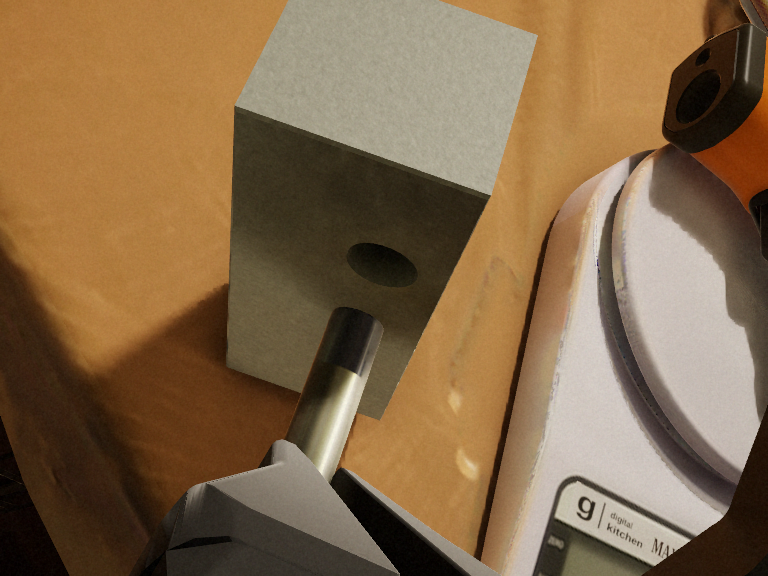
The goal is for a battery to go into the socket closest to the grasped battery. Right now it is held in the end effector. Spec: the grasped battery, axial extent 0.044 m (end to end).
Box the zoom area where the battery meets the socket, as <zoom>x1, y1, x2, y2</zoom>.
<zoom>180, 160, 540, 520</zoom>
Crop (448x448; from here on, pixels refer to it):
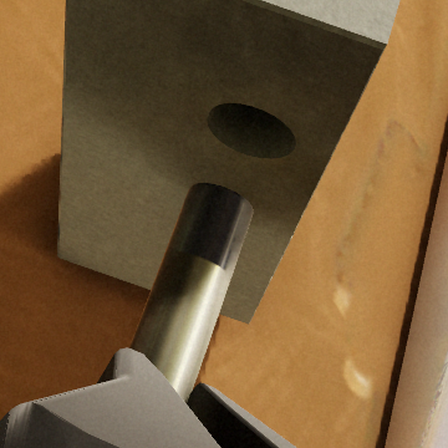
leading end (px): (224, 193)
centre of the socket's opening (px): (251, 131)
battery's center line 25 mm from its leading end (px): (169, 346)
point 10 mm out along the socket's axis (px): (232, 186)
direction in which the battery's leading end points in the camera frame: [0.29, -0.84, 0.46]
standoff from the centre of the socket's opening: 0.0101 m
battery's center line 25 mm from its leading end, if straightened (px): (170, 344)
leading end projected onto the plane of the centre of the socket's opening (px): (243, 138)

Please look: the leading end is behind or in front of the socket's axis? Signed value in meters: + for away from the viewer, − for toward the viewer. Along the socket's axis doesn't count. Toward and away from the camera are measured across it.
0.0027

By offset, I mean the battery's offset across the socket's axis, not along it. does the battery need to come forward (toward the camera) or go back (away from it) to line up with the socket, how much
forward, 2.7 mm

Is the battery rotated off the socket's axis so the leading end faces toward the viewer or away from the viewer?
toward
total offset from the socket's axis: 0.0028 m
